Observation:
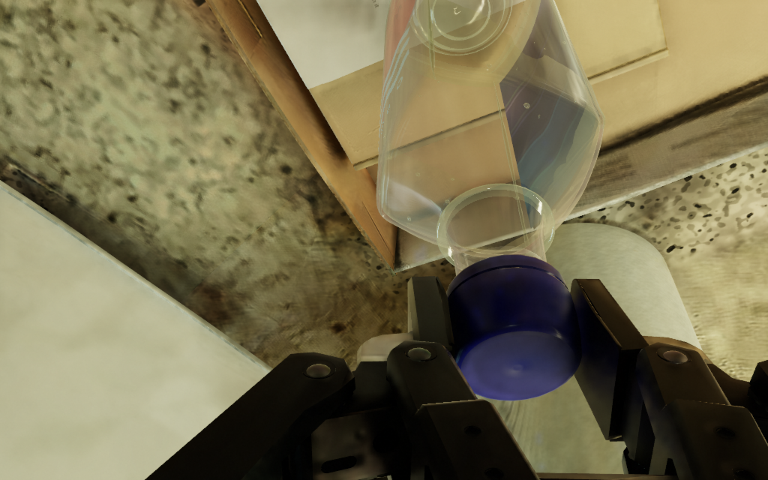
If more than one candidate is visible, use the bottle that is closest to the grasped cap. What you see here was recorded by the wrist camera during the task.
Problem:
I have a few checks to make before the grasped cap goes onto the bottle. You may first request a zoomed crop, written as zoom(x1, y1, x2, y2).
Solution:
zoom(380, 160, 610, 390)
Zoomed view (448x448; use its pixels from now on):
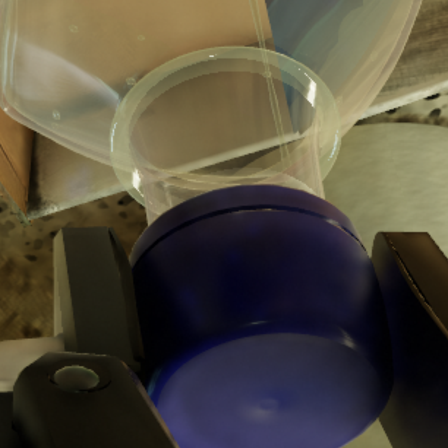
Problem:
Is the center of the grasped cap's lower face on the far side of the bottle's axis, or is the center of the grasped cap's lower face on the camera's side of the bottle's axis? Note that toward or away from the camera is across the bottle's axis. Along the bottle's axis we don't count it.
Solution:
far side
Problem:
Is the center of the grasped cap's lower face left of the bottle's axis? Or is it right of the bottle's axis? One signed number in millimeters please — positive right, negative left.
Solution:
-0.1
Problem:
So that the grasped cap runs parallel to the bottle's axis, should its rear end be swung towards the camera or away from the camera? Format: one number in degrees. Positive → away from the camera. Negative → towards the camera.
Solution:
-2
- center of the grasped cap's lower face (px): [242, 264]
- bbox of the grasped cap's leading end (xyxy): [125, 179, 362, 339]
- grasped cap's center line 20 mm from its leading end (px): [266, 392]
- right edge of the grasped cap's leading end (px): [362, 246]
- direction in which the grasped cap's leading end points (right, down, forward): [0.00, -0.68, 0.73]
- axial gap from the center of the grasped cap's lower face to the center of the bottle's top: 4.7 mm
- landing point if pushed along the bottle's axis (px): [238, 238]
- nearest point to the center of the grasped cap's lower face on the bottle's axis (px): [242, 260]
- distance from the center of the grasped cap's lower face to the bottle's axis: 0.7 mm
